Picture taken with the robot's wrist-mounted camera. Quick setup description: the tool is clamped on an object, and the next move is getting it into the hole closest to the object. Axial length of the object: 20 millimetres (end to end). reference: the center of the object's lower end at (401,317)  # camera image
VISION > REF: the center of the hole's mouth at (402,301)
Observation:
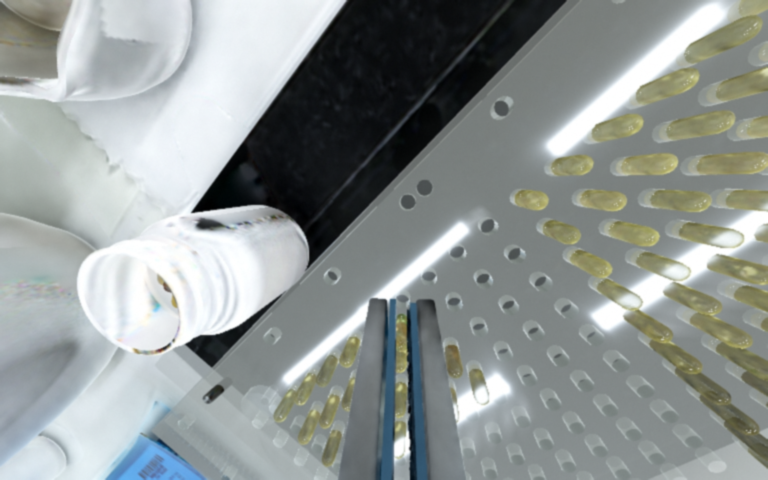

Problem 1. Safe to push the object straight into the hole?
No. Swing the object's rear end 5° left, pivoting on its leading end. Shift the object 1 mm left and 4 mm towards the camera. Then push it straight in.
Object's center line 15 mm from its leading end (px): (401,339)
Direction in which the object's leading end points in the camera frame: [0.06, -0.24, 0.97]

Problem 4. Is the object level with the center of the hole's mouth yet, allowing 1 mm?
No
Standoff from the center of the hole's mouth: 5 mm
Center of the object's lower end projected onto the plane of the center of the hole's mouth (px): (402,310)
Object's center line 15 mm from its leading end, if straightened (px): (398,339)
